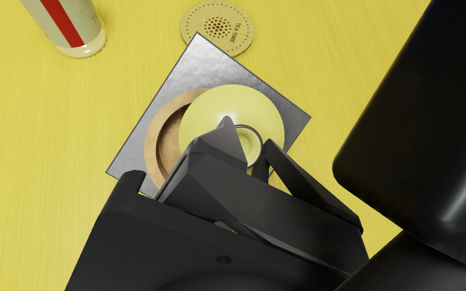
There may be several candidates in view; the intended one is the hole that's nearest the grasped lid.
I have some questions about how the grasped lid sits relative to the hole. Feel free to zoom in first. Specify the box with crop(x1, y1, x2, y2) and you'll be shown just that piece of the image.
crop(110, 10, 350, 250)
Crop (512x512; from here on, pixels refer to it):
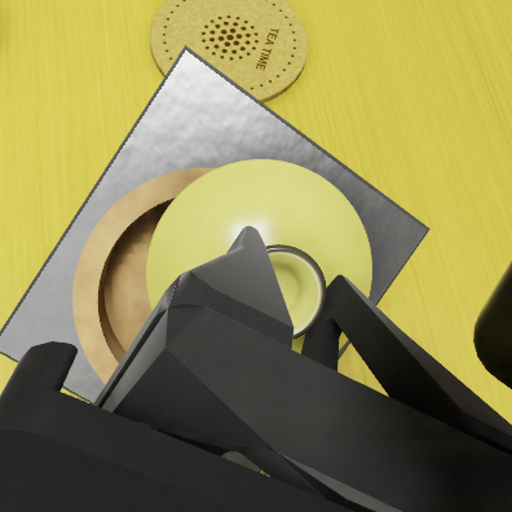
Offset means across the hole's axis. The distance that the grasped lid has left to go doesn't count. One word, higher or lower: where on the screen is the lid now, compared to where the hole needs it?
higher
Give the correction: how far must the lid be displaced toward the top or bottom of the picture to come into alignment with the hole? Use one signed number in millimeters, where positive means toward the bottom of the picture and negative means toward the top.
+11.6 mm
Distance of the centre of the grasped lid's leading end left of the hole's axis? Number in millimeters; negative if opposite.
-16.6
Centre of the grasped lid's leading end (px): [261, 275]
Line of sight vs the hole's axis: 13°
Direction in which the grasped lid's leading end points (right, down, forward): [-0.15, -0.19, 0.97]
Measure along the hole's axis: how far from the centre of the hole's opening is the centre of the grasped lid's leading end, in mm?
Unclear when looking along the axis: probably 7 to 28 mm. A look from the side would settle it.
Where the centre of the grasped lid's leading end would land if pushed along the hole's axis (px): [256, 269]
